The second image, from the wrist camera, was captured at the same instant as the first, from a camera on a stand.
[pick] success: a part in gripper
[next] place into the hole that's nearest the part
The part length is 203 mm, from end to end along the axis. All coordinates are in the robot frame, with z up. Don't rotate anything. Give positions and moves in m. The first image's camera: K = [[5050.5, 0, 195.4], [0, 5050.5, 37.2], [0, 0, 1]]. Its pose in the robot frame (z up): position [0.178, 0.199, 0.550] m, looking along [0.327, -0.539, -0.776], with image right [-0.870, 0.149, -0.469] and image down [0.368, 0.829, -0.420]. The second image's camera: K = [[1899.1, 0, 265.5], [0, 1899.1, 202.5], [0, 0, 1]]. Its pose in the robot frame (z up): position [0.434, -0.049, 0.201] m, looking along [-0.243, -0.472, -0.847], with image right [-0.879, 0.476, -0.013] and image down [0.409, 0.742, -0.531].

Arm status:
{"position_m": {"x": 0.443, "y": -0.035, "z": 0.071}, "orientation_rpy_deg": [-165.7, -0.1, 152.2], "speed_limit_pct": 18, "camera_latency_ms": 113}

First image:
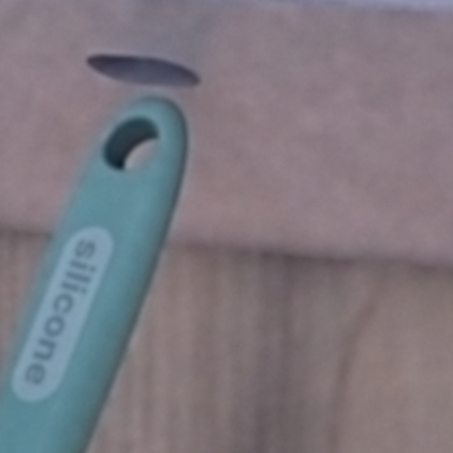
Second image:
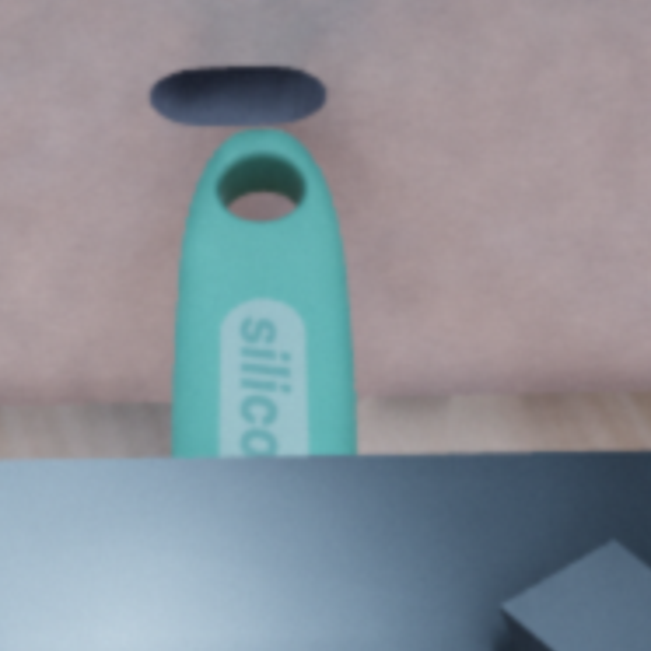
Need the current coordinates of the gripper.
{"x": 0.443, "y": -0.035, "z": 0.071}

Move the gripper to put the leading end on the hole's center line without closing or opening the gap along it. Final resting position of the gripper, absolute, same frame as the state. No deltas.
{"x": 0.445, "y": -0.036, "z": 0.074}
